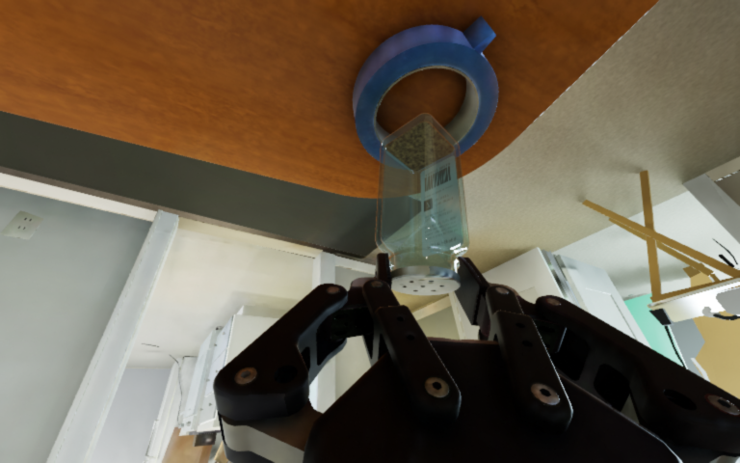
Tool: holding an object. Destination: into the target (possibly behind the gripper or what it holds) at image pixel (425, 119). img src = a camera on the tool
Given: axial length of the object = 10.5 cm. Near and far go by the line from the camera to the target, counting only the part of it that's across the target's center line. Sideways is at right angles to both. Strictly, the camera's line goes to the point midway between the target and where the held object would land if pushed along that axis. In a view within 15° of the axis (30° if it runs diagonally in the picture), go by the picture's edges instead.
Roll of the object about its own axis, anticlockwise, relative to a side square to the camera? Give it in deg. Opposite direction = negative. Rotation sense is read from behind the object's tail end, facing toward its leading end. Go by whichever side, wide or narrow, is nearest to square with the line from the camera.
36
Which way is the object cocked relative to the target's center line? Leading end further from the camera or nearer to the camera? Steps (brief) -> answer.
If it were straight, the object would be seen about 41° from end-on
It's seen about 45° from end-on
Its tail end leans 45 - 41 = 4° further from the camera, so its leading end points nearer to the camera
=> Nearer
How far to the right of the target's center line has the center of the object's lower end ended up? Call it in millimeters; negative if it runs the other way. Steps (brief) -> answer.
Leading end at (419, 142), target at (425, 119)
Gap along the axis ≈ 26.6 mm
Pushed straight in, it lands at (413, 120)
Its miss has a component of 12.1 px to the left
Scale that way ≈ 1.35 px/mm
Offset = 12.1 / 1.35 = 9.0 mm
=> -9.0
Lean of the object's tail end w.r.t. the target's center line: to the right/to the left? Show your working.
Leading end at (419, 142)
50 mm back along its center line: (420, 201)
If it were straight, that would be at (433, 195)
The difference has a component of 14.6 px to the left
At about 1.63 px/mm, that's 14.6 / 1.63 = 9.0 mm
Its tail end leans asin(9.0 / 50) = 10° that way, so its leading end points to the right
=> Left
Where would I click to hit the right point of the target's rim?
(477, 99)
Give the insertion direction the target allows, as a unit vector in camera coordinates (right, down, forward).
[-0.08, -0.83, 0.56]
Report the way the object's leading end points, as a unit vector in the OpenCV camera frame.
[0.06, -0.89, 0.45]
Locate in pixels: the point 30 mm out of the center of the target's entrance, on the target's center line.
(433, 144)
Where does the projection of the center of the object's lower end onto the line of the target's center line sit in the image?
(432, 141)
